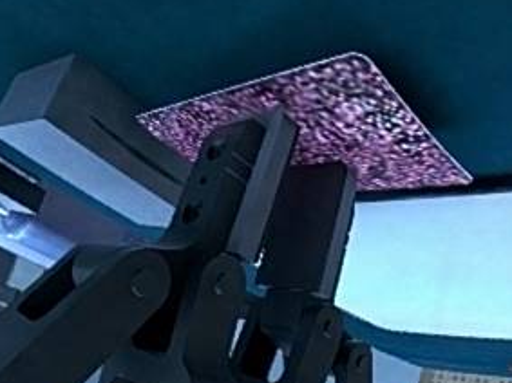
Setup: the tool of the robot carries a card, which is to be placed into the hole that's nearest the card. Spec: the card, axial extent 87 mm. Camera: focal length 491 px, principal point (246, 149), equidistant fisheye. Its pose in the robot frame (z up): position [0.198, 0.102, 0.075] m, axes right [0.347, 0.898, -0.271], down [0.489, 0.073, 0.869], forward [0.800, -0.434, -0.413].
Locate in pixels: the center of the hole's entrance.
(146, 160)

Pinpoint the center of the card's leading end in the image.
(197, 161)

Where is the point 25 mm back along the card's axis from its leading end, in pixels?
(245, 155)

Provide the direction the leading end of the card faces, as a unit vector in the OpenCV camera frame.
[-0.66, 0.10, 0.74]

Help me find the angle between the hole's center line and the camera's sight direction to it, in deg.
41

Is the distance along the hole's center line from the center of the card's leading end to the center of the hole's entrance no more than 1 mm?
No

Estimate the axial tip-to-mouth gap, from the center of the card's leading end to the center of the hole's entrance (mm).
17.9

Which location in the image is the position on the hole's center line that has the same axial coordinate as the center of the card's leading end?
(181, 159)

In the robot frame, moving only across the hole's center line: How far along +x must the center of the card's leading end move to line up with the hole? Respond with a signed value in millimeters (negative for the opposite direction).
-7.1

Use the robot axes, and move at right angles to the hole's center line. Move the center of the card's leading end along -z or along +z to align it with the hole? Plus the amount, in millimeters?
3.1 mm +z

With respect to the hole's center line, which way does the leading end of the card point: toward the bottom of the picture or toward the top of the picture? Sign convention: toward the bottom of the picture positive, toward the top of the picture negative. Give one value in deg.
3

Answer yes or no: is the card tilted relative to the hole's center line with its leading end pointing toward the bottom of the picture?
Yes

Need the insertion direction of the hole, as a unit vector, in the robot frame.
[0.23, -0.97, 0.00]

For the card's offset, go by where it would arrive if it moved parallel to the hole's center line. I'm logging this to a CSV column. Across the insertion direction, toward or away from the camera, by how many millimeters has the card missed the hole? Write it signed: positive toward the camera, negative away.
-7.9

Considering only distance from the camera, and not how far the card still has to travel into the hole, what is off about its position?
It is too far from the camera

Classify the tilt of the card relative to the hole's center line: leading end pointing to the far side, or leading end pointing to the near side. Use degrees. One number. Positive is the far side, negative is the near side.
11

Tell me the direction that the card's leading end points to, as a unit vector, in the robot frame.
[0.41, -0.91, -0.05]
